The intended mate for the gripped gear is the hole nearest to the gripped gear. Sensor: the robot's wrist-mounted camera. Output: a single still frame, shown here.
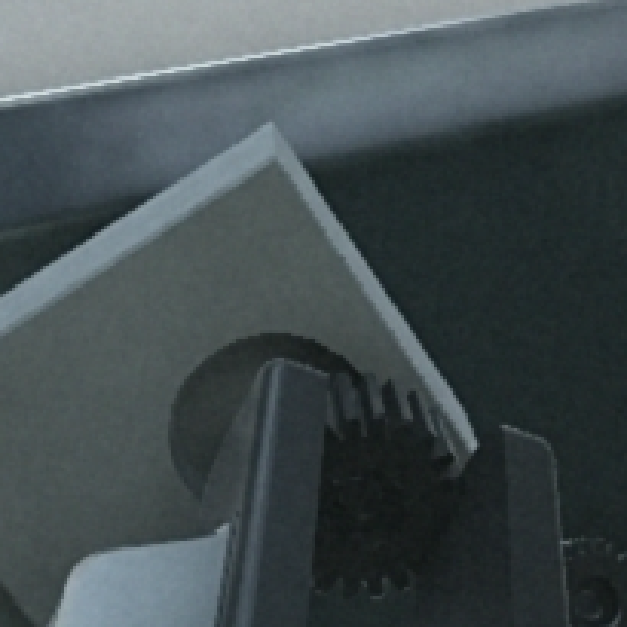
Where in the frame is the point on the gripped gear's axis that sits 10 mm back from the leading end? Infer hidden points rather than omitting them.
(362, 502)
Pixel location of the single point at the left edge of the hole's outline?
(169, 446)
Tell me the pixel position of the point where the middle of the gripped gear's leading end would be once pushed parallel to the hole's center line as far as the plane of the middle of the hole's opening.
(352, 449)
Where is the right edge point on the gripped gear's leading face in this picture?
(450, 448)
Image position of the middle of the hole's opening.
(274, 433)
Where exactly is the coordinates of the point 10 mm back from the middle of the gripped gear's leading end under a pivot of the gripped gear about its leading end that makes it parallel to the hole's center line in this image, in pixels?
(361, 499)
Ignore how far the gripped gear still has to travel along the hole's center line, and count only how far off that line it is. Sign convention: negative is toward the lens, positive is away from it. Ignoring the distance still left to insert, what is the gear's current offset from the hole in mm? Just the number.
3.1
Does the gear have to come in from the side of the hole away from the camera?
Yes
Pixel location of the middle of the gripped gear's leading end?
(354, 460)
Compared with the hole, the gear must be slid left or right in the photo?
Left
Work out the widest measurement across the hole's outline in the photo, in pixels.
210 px
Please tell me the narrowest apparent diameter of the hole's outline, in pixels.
194 px
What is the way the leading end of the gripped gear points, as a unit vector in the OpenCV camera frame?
[-0.08, -0.30, 0.95]
